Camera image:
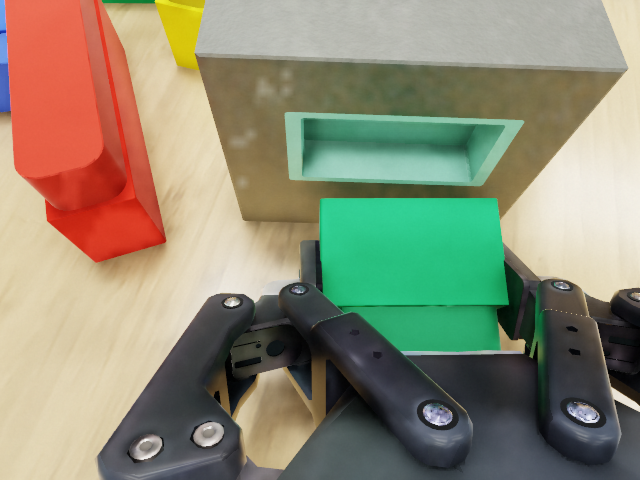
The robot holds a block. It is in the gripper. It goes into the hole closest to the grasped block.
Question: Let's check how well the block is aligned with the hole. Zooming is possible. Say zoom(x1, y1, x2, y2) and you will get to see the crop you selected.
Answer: zoom(200, 0, 590, 390)
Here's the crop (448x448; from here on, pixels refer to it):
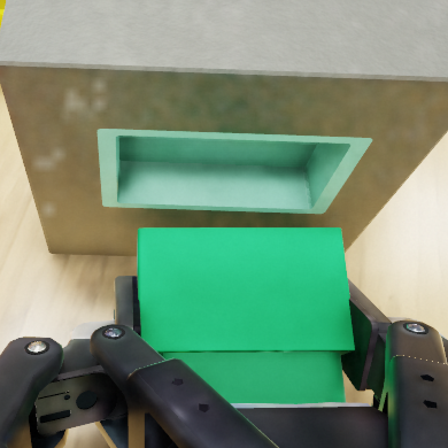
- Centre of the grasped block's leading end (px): [230, 244]
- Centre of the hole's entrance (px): [223, 176]
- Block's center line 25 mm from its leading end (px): [235, 317]
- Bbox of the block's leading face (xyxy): [136, 227, 342, 259]
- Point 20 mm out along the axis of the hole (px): [227, 233]
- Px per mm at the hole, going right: 3.4
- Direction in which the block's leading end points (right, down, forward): [-0.01, -0.96, 0.28]
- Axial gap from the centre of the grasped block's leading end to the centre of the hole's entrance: 9.1 mm
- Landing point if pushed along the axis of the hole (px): [229, 221]
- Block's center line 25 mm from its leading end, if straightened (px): [235, 313]
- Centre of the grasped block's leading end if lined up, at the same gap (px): [225, 201]
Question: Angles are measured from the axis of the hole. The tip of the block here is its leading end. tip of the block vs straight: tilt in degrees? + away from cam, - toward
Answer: -10°
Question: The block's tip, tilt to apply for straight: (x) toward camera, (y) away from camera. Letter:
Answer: y
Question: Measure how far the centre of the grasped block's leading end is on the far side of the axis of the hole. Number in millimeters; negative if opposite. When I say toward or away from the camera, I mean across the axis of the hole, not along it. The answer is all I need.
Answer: 26.0
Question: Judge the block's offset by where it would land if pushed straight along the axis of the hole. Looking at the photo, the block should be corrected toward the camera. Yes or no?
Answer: Yes
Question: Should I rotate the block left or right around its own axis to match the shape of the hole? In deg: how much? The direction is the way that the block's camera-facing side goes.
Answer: 1° right
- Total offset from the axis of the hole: 26.0 mm
